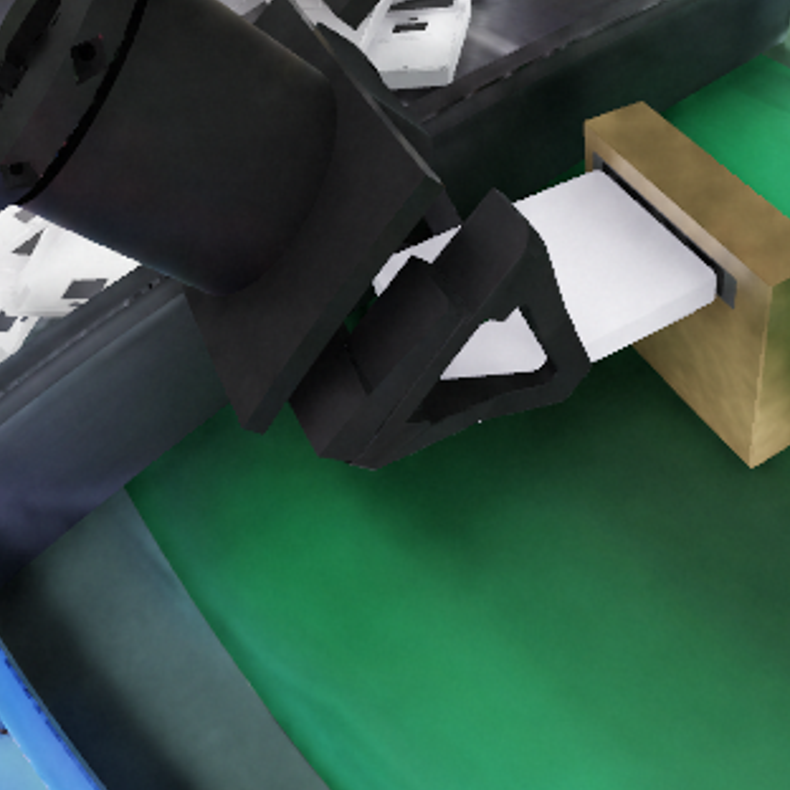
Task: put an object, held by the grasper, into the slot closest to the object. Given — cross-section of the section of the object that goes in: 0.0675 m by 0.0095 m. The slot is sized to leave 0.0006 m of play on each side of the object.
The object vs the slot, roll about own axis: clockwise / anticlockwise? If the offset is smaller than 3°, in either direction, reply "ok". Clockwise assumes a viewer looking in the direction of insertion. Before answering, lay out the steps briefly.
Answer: Across its leading end, its midline runs from (601, 179) to (718, 286)
Matched to the slot, that would run from (601, 180) to (718, 285)
So it's rolled about 0°
=> ok
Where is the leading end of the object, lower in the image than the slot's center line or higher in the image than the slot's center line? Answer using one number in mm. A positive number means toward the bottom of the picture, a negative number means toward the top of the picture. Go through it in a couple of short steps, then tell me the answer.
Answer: Leading end at (656, 229), slot at (658, 225)
Gap along the axis ≈ 0.7 mm
Pushed straight in, it lands at (657, 228)
Its miss has a component of 3.2 px toward the bottom of the picture
Scale that way ≈ 3.09 px/mm
Offset = 3.2 / 3.09 = 1.0 mm
=> 1.0
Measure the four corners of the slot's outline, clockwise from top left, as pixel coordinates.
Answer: (601, 160), (724, 271), (722, 297), (602, 185)
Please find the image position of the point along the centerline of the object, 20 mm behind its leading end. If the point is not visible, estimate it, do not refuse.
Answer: (604, 252)
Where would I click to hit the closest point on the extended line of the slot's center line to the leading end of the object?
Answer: (656, 225)
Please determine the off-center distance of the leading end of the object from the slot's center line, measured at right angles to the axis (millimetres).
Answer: 1.9
